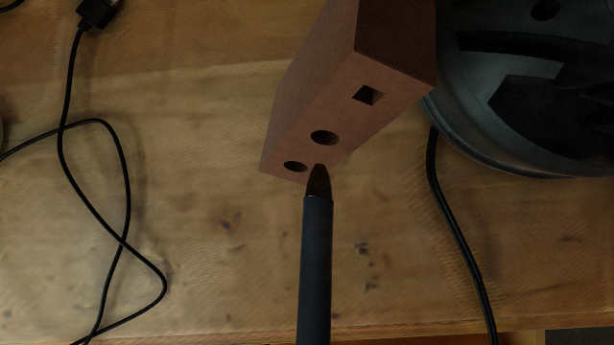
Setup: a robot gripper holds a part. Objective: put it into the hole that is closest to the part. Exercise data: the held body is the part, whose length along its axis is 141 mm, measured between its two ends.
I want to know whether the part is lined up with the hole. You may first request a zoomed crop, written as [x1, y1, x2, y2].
[240, 80, 430, 270]
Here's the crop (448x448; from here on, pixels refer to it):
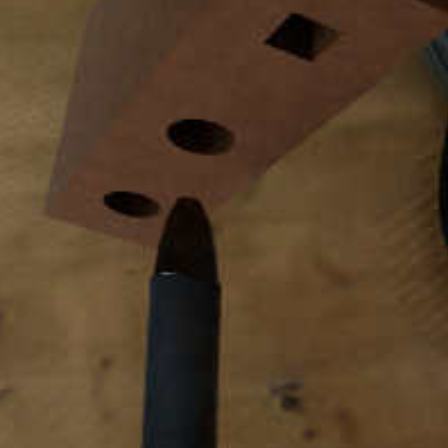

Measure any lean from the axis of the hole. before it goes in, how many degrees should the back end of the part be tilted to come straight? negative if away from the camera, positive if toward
+7°

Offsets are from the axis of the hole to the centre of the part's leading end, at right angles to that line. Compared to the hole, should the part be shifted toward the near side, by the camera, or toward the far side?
Toward the far side, 2.4 mm.

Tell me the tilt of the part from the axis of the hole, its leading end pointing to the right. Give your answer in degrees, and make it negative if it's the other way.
-6

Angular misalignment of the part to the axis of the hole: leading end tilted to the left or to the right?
Left

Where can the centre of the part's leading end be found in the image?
(188, 198)

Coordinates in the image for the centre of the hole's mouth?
(201, 137)

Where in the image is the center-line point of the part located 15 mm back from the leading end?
(184, 299)

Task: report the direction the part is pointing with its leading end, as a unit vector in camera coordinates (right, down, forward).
[0.05, -0.95, 0.31]

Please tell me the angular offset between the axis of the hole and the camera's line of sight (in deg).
59

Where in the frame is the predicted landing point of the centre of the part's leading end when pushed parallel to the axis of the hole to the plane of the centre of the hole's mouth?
(198, 128)

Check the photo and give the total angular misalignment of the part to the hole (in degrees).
9
